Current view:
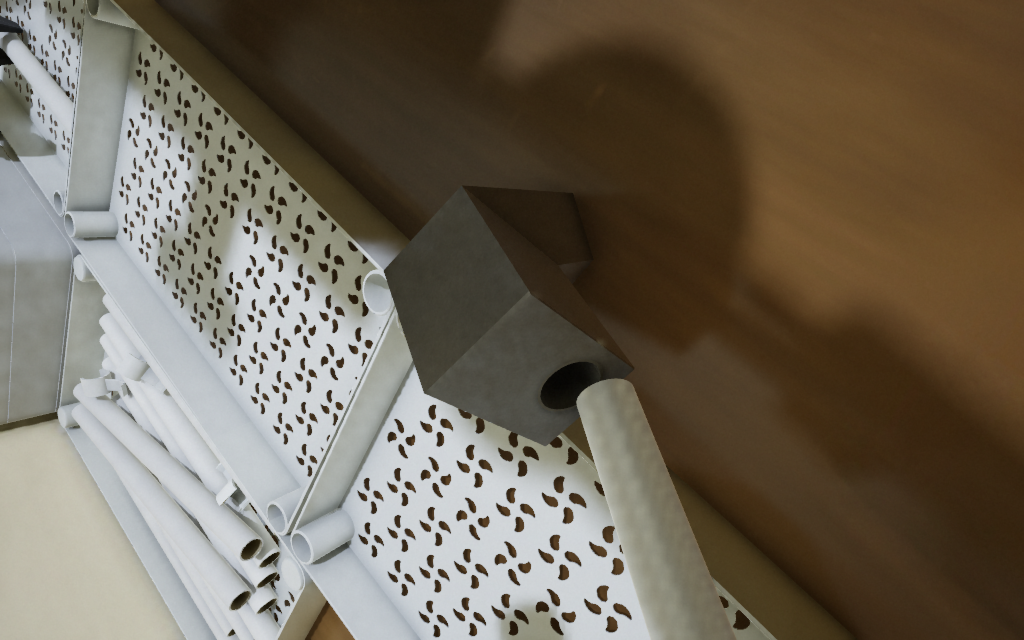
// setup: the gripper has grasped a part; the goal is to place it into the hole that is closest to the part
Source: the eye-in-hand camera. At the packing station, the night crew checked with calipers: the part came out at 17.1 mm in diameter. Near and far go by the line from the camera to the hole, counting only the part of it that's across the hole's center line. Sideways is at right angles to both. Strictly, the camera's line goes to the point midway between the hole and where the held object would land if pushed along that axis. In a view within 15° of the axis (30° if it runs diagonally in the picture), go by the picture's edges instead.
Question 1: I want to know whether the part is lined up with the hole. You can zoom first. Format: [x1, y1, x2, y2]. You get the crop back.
[480, 300, 800, 620]
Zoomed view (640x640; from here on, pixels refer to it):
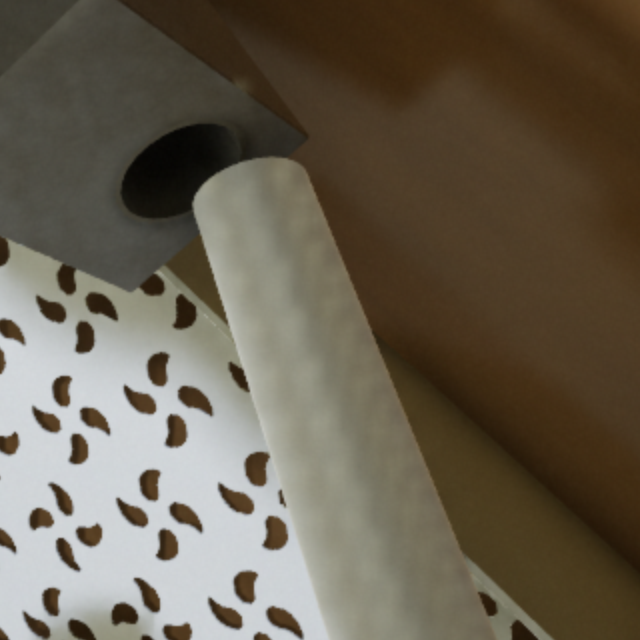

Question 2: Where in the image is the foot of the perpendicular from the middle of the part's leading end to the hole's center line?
(196, 196)

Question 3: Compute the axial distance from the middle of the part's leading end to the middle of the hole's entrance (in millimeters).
5 mm

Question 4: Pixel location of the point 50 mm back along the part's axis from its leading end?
(379, 550)

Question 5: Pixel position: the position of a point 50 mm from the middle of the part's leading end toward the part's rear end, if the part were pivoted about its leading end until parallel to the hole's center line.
(457, 510)

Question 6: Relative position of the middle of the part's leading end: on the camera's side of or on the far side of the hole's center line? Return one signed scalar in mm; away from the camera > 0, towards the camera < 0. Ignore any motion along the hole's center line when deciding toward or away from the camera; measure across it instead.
6

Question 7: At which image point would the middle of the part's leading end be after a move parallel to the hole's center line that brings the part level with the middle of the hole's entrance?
(235, 170)

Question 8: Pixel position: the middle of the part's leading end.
(250, 193)

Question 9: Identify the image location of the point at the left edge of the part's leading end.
(195, 215)

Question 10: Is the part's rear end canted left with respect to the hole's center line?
yes

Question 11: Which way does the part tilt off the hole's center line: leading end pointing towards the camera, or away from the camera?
towards

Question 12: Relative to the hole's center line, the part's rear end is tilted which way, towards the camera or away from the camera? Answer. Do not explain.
away

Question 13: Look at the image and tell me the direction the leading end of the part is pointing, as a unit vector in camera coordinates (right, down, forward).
[-0.18, -0.73, 0.66]
